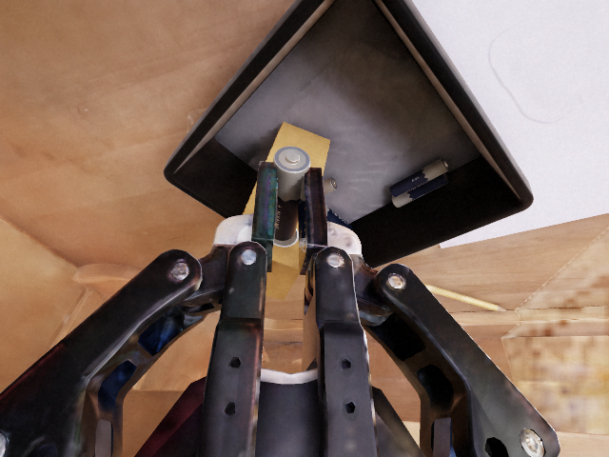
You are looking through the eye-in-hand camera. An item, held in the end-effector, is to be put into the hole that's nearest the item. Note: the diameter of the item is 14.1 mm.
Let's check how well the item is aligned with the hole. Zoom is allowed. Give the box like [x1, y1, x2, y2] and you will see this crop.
[230, 160, 350, 280]
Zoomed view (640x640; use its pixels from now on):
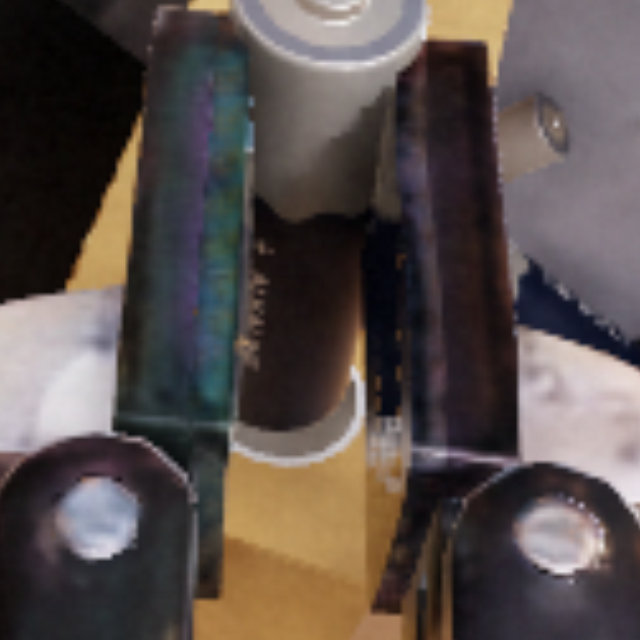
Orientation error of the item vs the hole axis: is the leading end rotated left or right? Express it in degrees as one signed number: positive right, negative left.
8
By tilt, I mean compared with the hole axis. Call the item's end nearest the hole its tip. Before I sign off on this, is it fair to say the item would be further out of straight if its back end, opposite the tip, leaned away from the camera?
No
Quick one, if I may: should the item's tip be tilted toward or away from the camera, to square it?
Toward
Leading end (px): [275, 370]
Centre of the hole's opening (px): [275, 386]
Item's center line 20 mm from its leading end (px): [294, 243]
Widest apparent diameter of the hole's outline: 172 px
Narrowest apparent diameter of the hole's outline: 133 px
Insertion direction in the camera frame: [-0.30, 0.59, 0.75]
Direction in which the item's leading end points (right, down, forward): [-0.14, 0.54, 0.83]
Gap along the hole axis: 2.4 mm
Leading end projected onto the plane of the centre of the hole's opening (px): [269, 384]
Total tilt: 11 deg
